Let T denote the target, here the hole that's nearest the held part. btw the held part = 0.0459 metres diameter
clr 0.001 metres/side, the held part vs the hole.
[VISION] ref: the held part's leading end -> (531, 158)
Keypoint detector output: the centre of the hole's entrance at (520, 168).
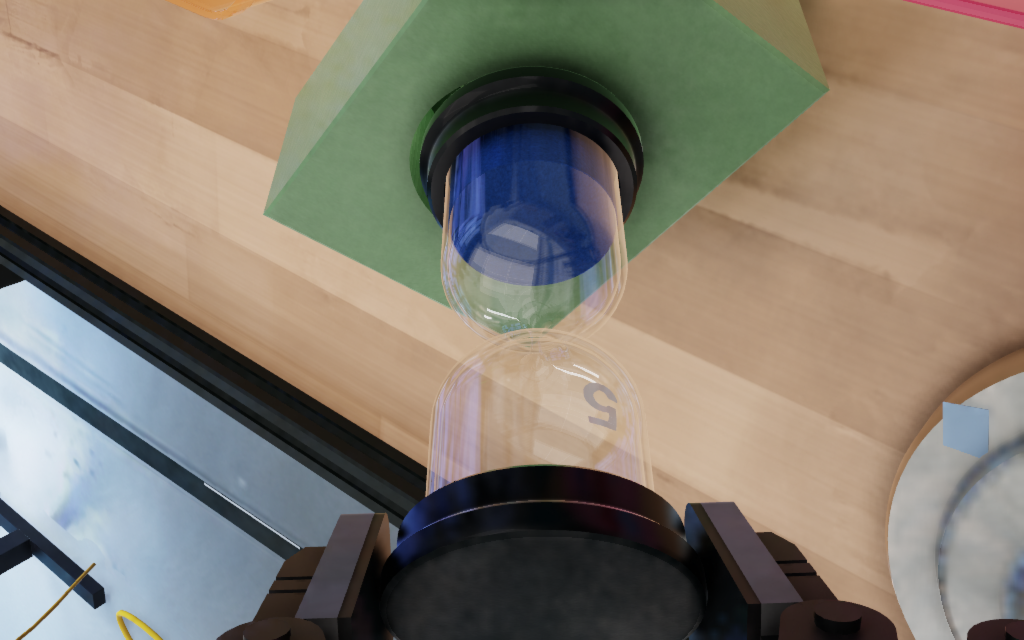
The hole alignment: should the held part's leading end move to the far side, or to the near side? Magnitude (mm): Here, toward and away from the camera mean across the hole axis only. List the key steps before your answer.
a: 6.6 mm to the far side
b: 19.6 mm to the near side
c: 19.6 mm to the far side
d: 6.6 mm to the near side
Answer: Leading end at (531, 158), hole at (520, 168)
Gap along the axis ≈ 5.1 mm
Pushed straight in, it lands at (531, 143)
Its miss has a component of 24.5 px to the near side
Scale that way ≈ 3.73 px/mm
Offset = 24.5 / 3.73 = 6.6 mm
So: a
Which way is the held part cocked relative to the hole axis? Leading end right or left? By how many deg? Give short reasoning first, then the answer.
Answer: Leading end at (531, 158)
50 mm back along its center line: (535, 339)
If it were straight, that would be at (530, 337)
The difference has a component of 5.2 px right
At about 5.73 px/mm, that's 5.2 / 5.73 = 0.9 mm
Its back end leans asin(0.9 / 50) = 1° that way, so its leading end points left
So: left, 1°
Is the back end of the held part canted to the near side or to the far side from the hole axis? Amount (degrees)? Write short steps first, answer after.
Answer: Leading end at (531, 158)
50 mm back along its center line: (535, 339)
If it were straight, that would be at (530, 337)
The difference has a component of 1.1 px to the far side
At about 3.81 px/mm, that's 1.1 / 3.81 = 0.3 mm
Its back end leans asin(0.3 / 50) = 0° that way
So: 0°
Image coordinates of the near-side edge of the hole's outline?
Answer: (520, 72)
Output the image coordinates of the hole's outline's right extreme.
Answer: (631, 169)
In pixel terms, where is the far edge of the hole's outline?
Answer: (519, 249)
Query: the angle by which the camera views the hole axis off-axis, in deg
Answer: 39°
